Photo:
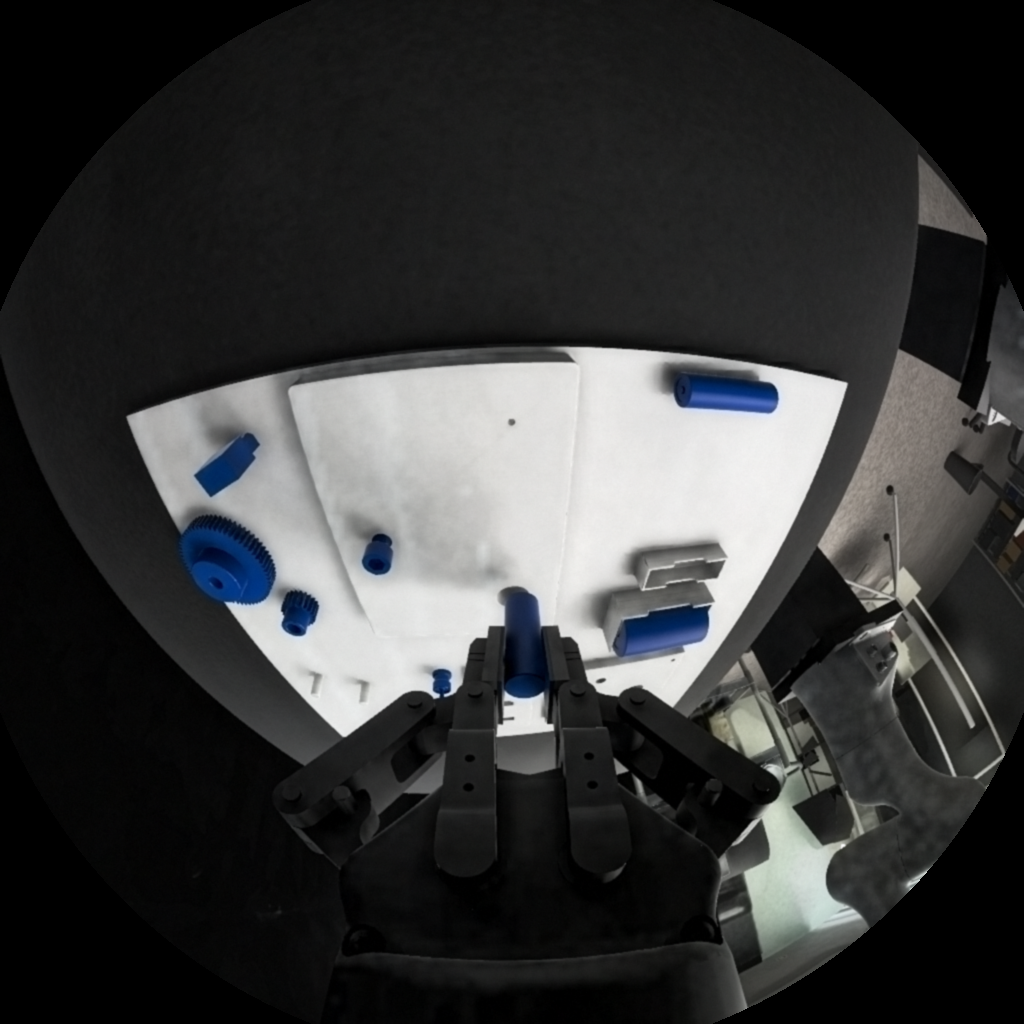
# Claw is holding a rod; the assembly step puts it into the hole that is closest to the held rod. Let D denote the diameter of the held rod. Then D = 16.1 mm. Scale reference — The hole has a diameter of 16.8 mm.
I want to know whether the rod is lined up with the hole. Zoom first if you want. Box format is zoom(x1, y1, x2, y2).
zoom(390, 520, 610, 740)
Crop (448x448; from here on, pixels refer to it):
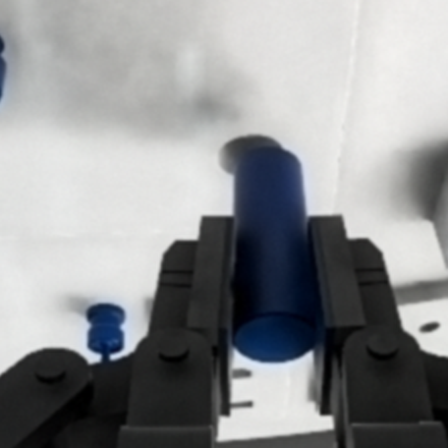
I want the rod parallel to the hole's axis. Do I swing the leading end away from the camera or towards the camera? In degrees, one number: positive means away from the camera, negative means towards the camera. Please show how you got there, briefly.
If it were straight, the rod would be seen about 52° from end-on
It's seen about 40° from end-on
Its tail end leans 52 - 40 = 12° towards the camera, so its leading end points away from the camera
Final answer: -12
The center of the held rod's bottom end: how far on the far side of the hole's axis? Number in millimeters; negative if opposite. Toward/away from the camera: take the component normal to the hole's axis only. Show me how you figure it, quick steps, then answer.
Leading end at (267, 171), hole at (250, 157)
Gap along the axis ≈ 13.6 mm
Pushed straight in, it lands at (261, 128)
Its miss has a component of 26.5 px towards the camera
Scale that way ≈ 2.57 px/mm
Offset = 26.5 / 2.57 = 10.3 mm
Final answer: -10.3
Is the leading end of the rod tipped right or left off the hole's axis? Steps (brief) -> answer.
Leading end at (267, 171)
30 mm back along its center line: (272, 266)
If it were straight, that would be at (284, 281)
The difference has a component of 10.5 px left
At about 4.88 px/mm, that's 10.5 / 4.88 = 2.2 mm
Its tail end leans asin(2.2 / 30) = 4° that way, so its leading end points right
Final answer: right
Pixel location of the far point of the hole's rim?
(253, 177)
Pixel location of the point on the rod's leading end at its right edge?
(302, 168)
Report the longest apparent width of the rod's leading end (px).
69 px
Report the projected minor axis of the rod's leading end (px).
52 px
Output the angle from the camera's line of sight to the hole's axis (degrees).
51°
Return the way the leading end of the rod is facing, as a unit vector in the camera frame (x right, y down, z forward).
[-0.01, -0.45, 0.90]
